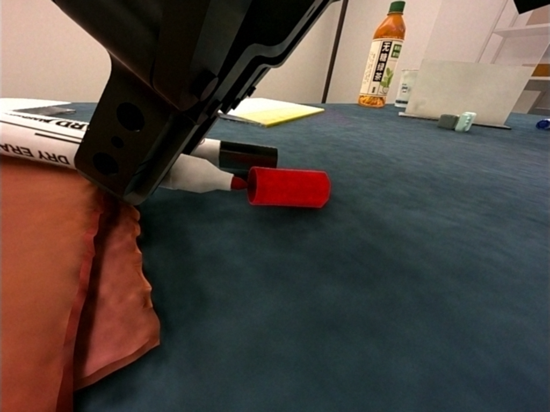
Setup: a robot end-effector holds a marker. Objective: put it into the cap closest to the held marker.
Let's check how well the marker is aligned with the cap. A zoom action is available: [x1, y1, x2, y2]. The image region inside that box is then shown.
[170, 120, 290, 240]
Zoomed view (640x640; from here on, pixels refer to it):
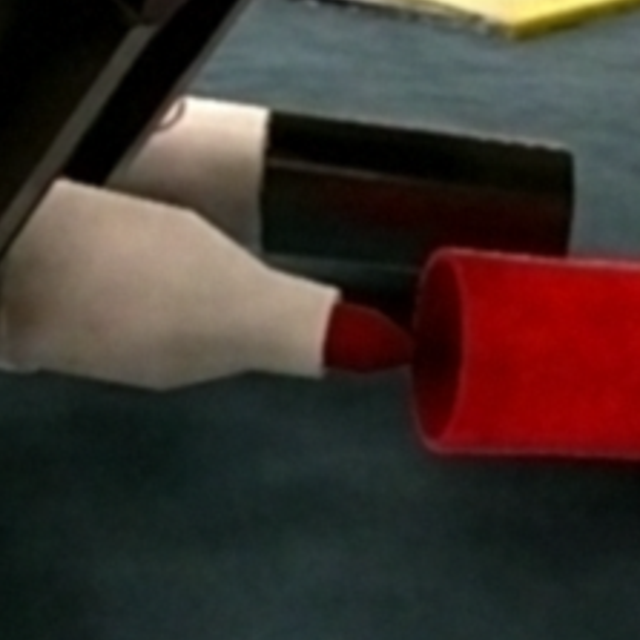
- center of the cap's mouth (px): (435, 349)
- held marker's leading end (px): (413, 352)
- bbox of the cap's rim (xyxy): [412, 259, 462, 439]
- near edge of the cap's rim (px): (462, 351)
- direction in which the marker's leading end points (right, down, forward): [0.98, 0.20, 0.08]
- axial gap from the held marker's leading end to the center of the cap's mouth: 1.7 mm
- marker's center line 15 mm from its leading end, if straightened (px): (194, 340)
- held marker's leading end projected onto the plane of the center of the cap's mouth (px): (435, 353)
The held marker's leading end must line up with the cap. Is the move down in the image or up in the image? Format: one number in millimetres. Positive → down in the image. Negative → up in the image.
-0.3
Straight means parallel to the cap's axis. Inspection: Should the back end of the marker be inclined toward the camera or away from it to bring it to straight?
The back end should be inclined 19° toward the camera.
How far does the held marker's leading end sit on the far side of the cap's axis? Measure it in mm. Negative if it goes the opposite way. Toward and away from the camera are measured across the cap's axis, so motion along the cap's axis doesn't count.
-0.1
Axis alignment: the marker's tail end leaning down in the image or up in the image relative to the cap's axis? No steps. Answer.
up
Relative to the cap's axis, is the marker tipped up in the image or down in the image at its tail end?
up
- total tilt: 20°
